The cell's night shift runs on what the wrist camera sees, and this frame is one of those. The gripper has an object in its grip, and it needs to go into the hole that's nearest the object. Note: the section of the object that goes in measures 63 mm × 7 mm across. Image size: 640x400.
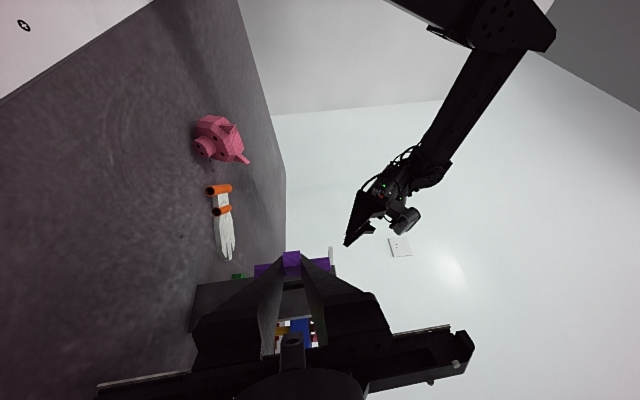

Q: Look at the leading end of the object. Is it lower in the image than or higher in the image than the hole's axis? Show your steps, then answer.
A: Leading end at [294, 279], hole at [289, 285]
Gap along the axis ≈ 7.9 mm
Pushed straight in, it lands at [295, 281]
Its miss has a component of 4.2 px up in the image
Scale that way ≈ 0.93 px/mm
Offset = 4.2 / 0.93 = 4.5 mm
So: higher

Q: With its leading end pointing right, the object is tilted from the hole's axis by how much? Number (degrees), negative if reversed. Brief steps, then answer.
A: Leading end at [294, 279]
50 mm back along its center line: [293, 268]
If it were straight, that would be at [286, 268]
The difference has a component of 6.7 px right
At about 1.09 px/mm, that's 6.7 / 1.09 = 6.1 mm
Its tail end leans asin(6.1 / 50) = 7° that way, so its leading end points left
So: -7

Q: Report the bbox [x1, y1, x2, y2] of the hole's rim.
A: [261, 277, 318, 294]

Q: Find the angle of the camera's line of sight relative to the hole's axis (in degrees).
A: 15°

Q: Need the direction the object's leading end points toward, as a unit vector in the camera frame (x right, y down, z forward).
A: [-0.08, 0.54, 0.83]
